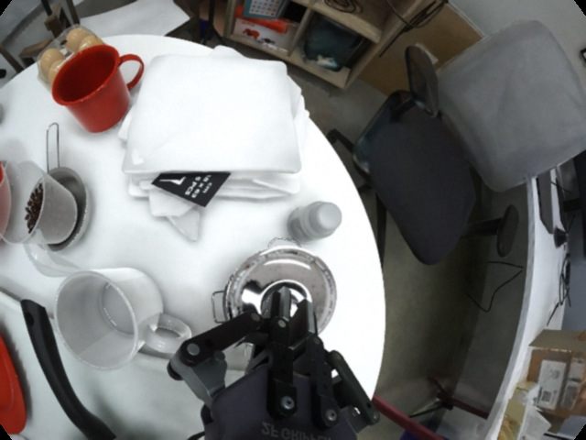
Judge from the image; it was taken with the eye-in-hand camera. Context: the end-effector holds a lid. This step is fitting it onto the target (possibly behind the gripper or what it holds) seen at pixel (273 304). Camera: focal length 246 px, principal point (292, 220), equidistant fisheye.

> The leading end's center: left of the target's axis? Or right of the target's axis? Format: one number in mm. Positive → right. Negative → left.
1
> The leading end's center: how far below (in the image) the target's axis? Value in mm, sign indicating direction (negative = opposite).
-8
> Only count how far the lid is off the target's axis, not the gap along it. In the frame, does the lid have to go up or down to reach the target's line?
It has to go down in the frame.
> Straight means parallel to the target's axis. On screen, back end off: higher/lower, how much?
Lower, 10°
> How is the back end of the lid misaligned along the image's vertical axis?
Tilted down
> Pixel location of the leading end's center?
(283, 301)
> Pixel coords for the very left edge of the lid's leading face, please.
(226, 301)
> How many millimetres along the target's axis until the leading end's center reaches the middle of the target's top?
Can't tell exactly from this far: roughly 24 to 50 mm. A closer look would settle it.
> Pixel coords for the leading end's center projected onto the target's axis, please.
(282, 310)
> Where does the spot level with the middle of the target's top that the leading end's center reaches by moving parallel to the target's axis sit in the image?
(274, 296)
